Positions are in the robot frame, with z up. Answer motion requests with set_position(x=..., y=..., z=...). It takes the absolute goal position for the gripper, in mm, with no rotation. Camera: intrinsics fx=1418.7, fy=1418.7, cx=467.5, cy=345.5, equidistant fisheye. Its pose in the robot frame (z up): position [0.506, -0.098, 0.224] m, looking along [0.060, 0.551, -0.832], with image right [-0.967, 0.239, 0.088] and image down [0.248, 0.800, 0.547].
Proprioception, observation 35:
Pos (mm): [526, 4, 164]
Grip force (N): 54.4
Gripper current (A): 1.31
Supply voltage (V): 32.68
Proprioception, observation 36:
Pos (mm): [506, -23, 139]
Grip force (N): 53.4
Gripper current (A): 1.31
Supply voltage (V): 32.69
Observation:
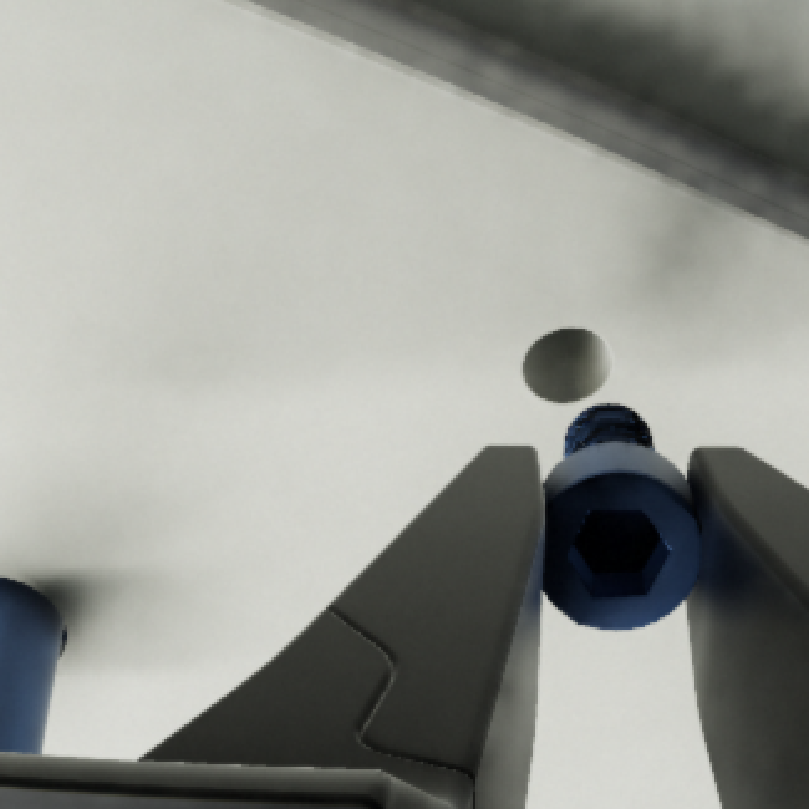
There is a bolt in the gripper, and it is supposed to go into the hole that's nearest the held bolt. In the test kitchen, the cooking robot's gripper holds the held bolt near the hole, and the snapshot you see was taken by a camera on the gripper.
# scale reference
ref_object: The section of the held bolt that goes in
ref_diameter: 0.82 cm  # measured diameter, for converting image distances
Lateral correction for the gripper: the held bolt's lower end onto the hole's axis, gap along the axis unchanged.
set_position(x=508, y=-22, z=139)
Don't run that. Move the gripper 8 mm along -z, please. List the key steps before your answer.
Now at [506, -23, 139]
Move by [0, 0, -8]
x: 506 + 0 = 506
y: -23 + 0 = -23
z: 139 - 8 = 131
Answer: set_position(x=506, y=-23, z=131)
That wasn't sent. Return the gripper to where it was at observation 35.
set_position(x=526, y=4, z=164)
